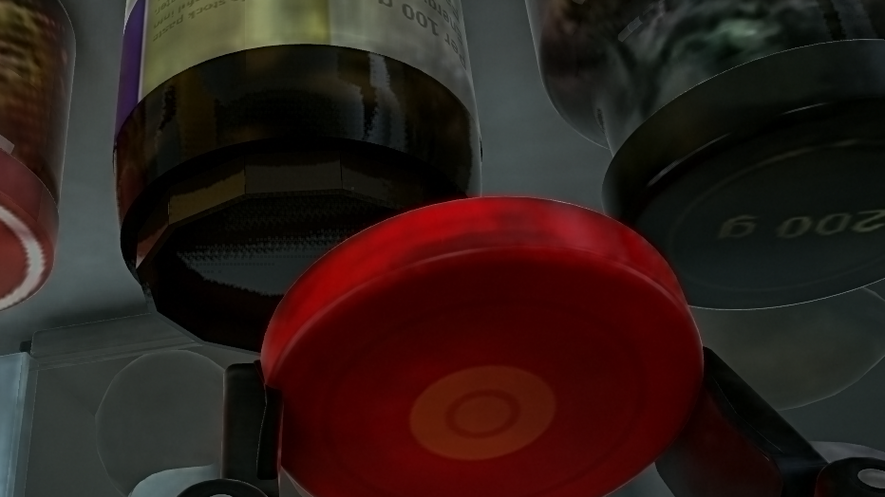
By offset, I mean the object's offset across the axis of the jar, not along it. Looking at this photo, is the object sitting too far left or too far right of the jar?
It's sitting too far right.
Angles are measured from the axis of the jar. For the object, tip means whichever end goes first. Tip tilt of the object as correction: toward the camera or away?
As correction, the tip should be tilted 16° toward the camera.
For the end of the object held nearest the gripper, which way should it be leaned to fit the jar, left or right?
left
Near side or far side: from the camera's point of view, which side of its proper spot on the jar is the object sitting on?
Near side
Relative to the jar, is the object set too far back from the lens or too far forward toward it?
Too far forward toward the lens, 12 mm.
